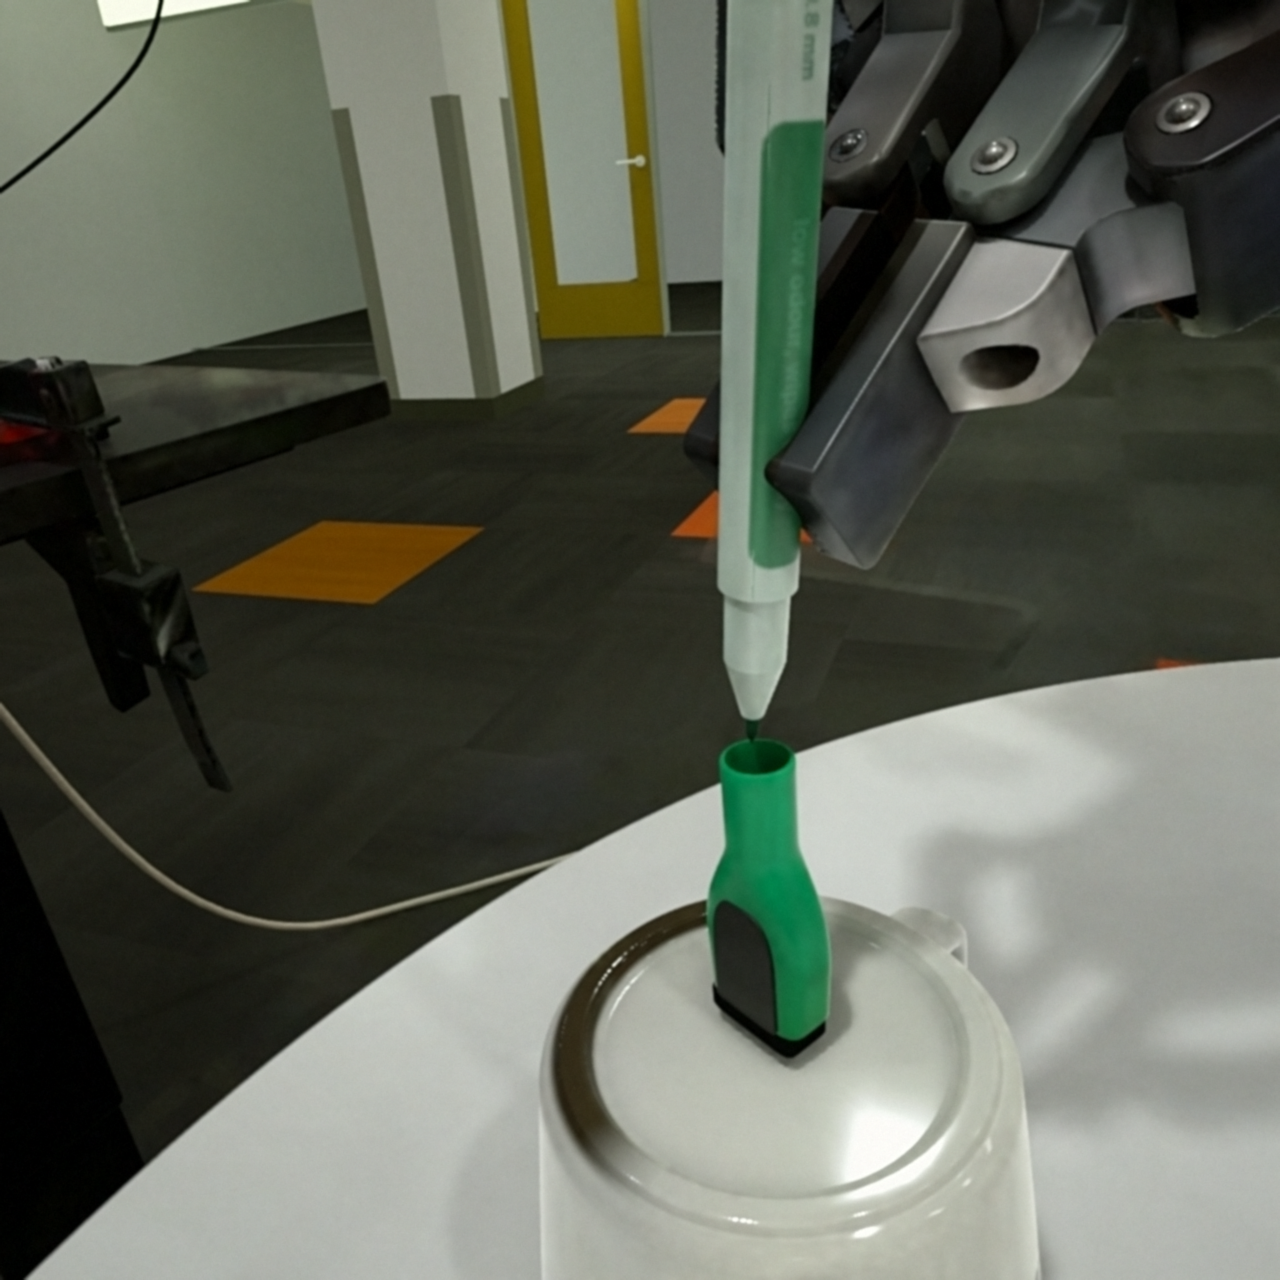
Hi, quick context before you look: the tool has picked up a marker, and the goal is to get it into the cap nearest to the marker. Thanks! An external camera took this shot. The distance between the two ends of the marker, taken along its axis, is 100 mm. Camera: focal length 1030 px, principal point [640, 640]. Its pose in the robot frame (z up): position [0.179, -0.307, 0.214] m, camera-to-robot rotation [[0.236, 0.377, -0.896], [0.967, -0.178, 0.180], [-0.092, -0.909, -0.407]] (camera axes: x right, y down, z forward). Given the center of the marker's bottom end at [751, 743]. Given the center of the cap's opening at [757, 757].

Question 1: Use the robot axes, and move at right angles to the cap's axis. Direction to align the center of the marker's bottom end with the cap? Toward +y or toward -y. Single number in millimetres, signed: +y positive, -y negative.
1
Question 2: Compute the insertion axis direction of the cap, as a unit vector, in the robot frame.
[0.00, 0.00, -1.00]
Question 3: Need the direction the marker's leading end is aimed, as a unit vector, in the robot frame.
[-0.11, -0.05, -0.99]
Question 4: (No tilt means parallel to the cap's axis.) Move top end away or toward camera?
away
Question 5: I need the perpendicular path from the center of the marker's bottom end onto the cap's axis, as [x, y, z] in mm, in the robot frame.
[0.7, 0.5, 0.0]
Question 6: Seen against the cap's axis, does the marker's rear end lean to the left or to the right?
Right
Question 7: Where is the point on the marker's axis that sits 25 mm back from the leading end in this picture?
[757, 584]
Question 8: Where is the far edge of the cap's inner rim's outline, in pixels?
[756, 740]
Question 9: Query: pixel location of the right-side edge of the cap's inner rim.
[790, 755]
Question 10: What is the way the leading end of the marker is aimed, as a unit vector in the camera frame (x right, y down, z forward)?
[0.02, 0.87, 0.49]
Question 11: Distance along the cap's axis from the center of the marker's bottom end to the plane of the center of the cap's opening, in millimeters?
2 mm
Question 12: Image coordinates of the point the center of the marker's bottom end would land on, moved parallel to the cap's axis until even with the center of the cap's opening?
[751, 755]
